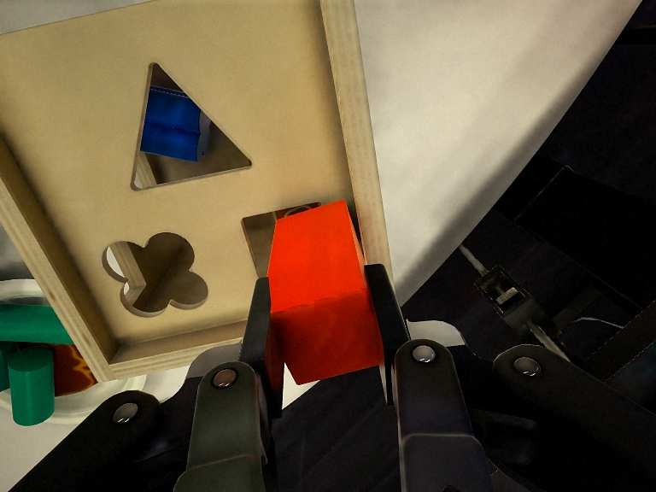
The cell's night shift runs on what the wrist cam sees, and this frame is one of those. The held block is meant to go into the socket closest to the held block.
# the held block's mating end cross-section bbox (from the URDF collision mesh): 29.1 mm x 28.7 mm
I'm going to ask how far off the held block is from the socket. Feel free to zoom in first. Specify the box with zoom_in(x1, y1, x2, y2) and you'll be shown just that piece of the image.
zoom_in(150, 140, 450, 440)
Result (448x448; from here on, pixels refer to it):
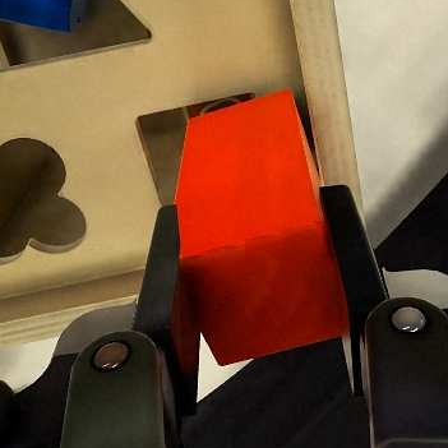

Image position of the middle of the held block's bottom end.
(254, 147)

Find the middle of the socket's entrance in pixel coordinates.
(209, 160)

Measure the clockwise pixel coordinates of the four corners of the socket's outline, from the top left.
(133, 117), (256, 91), (279, 199), (167, 222)

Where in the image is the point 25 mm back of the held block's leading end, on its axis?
(258, 197)

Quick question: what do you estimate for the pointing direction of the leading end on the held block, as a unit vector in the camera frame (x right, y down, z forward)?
[-0.05, -0.49, 0.87]

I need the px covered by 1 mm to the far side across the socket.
3.1

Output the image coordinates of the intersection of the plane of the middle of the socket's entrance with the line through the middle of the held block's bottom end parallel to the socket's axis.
(253, 139)

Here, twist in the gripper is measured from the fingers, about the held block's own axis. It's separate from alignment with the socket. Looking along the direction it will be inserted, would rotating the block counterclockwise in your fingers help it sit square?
No

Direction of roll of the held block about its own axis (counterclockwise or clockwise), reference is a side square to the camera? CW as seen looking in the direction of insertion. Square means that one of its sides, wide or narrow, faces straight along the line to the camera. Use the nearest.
Counterclockwise

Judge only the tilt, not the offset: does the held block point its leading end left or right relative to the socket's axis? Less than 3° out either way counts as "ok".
ok

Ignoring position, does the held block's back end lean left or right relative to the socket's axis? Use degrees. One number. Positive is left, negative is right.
1

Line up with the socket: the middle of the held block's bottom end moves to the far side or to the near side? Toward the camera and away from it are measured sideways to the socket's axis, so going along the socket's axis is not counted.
Far side

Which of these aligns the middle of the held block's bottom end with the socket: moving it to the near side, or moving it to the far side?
Far side

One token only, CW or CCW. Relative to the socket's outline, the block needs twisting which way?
CW

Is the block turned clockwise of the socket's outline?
No.

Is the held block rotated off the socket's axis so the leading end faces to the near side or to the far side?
Near side
